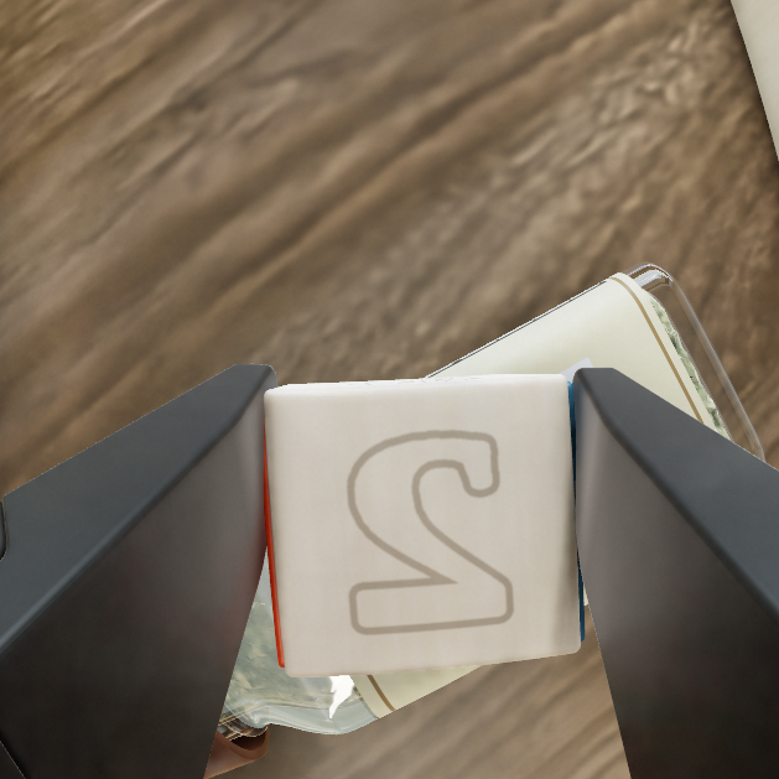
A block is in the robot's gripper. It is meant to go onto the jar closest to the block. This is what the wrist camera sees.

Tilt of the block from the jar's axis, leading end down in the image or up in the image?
Up
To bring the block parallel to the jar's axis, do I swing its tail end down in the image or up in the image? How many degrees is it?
3 degrees up
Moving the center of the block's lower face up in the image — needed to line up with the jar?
No
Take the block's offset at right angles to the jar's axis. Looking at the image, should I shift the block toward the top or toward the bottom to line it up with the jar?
Shift it toward the bottom of the image.
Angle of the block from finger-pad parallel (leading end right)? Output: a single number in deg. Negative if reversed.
-6
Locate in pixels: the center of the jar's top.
[461, 524]
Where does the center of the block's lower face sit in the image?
[401, 487]
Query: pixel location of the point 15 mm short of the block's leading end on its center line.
[410, 506]
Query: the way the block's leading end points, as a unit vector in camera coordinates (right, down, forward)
[-0.10, 0.17, 0.98]
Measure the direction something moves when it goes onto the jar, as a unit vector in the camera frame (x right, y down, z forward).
[-0.10, 0.22, 0.97]
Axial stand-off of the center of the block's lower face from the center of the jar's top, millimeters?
Unclear when looking along the axis: probably 0 to 4 mm. A look from the side would help.
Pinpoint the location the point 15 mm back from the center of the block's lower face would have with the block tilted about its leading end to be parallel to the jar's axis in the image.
[410, 500]
